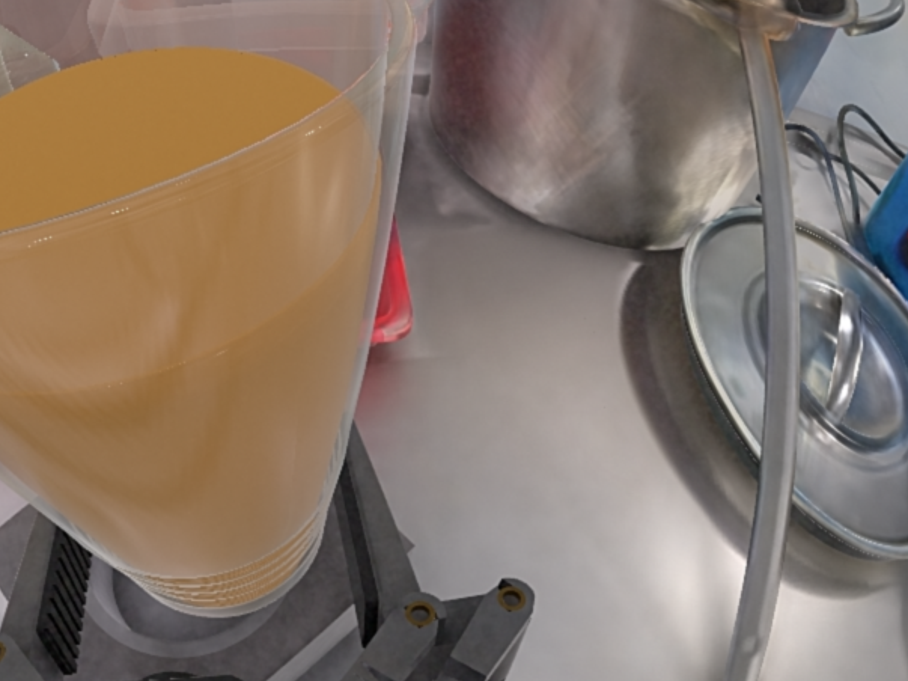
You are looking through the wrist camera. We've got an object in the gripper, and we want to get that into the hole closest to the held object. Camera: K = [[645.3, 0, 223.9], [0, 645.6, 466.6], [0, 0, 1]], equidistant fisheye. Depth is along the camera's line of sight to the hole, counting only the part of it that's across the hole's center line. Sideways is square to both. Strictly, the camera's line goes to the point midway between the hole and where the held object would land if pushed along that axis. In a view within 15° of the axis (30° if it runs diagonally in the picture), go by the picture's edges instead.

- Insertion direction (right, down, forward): [0.14, 0.45, 0.88]
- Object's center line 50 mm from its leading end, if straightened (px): (192, 445)
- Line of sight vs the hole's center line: 23 degrees
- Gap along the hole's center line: 14.8 mm
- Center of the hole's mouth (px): (181, 539)
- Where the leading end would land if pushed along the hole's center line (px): (227, 537)
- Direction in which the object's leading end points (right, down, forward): [0.13, 0.45, 0.88]
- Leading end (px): (221, 521)
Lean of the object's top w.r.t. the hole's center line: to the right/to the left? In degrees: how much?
Right, 1 degree
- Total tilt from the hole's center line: 1 degree
